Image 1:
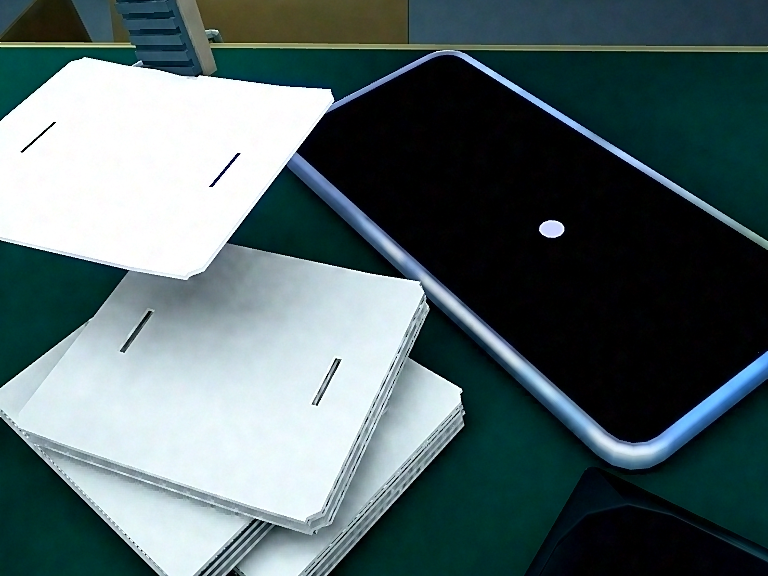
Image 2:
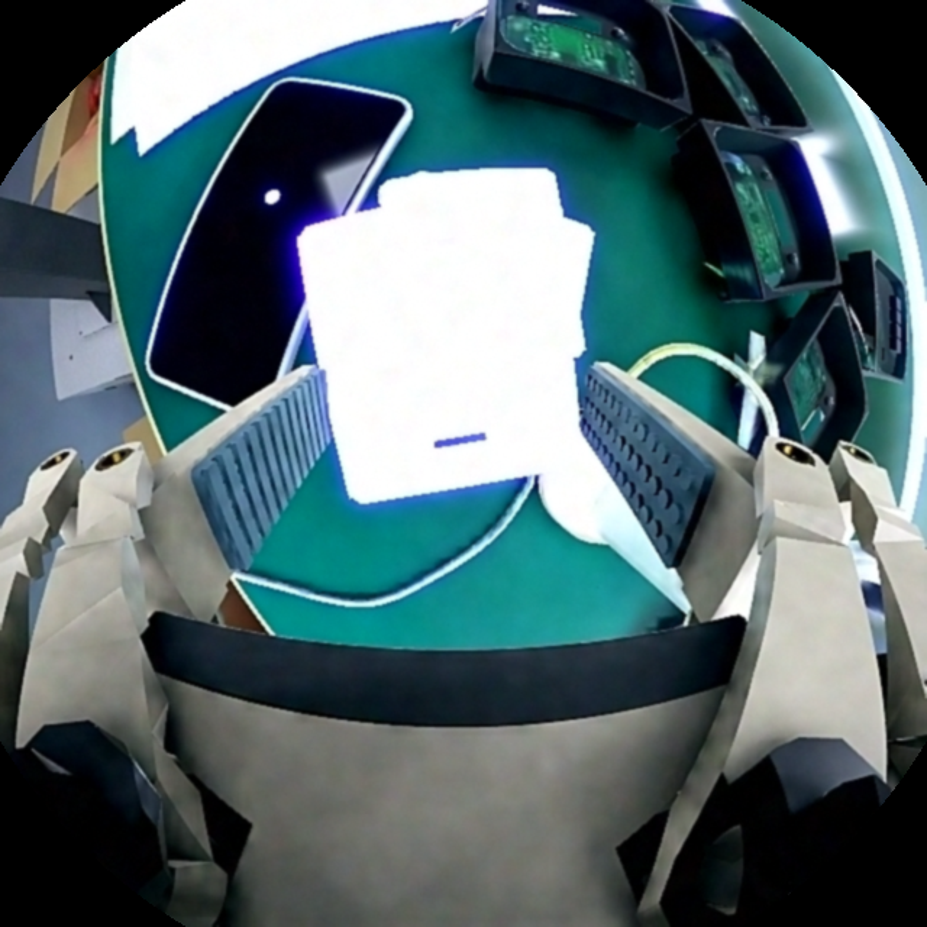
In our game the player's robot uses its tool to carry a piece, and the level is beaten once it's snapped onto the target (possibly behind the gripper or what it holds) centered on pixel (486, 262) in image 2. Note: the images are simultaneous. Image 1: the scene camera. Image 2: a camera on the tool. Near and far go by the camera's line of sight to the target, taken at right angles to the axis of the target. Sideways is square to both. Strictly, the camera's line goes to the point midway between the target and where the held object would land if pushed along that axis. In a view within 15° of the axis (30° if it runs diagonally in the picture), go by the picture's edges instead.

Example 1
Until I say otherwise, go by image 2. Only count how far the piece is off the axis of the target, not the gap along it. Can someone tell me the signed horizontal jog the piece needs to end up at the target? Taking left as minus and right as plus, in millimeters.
+17.4 mm

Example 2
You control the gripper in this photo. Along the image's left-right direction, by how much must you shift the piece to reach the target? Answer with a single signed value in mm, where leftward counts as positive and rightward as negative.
-17.4 mm

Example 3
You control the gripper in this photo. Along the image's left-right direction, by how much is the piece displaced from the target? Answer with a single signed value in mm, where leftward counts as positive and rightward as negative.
+17.4 mm

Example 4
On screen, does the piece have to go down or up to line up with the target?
Up

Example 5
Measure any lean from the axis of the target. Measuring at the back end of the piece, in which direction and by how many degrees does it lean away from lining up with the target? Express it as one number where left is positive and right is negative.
+3°

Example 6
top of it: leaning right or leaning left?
left
